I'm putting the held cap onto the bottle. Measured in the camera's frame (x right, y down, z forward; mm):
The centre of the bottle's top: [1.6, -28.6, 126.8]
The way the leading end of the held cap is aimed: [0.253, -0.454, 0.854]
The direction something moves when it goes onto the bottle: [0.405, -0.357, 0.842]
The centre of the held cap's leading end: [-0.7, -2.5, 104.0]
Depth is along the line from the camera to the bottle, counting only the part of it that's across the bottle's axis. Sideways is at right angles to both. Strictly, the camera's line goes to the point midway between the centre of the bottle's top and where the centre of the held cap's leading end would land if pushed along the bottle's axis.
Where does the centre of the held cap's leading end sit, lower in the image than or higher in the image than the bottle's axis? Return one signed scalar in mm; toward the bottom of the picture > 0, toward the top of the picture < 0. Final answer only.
18.5

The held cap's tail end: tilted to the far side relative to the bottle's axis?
No

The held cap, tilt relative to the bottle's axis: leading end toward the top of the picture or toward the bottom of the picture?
Up
